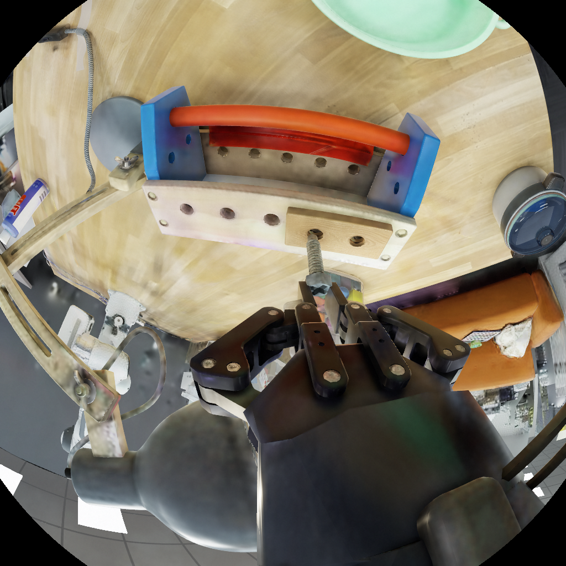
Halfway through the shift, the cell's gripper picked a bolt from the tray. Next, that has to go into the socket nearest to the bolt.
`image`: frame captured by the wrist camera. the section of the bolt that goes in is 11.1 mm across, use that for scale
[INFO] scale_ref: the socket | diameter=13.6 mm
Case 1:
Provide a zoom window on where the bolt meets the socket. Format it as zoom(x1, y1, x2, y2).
zoom(250, 200, 350, 300)
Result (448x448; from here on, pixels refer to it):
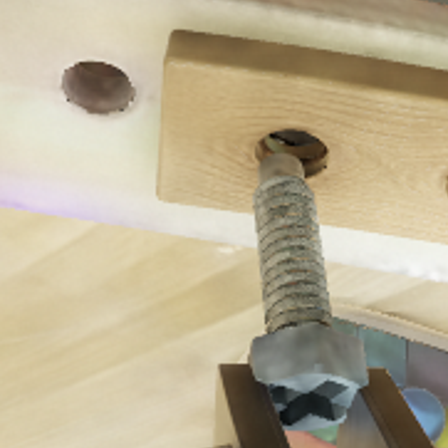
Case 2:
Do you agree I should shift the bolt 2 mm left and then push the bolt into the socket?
Not yet. That move goes the wrong way. Swing the bolt's rear end 10 degrees left, pivoting on its leading end. Shift the bolt 2 mm right. Then guide it straight in.
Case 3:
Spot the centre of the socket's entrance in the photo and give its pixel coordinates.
[292, 155]
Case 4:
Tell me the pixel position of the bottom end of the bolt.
[279, 166]
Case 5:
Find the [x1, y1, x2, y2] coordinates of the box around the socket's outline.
[256, 130, 328, 179]
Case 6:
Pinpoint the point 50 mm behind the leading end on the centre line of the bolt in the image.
[306, 399]
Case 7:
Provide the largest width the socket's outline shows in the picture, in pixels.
72 px
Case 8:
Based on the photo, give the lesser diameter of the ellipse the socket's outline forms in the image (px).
49 px
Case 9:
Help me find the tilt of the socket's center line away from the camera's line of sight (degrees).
47 degrees
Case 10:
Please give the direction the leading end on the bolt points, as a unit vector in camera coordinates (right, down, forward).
[-0.02, -0.85, 0.52]
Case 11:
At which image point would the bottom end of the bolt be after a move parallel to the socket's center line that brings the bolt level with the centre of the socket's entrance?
[280, 156]
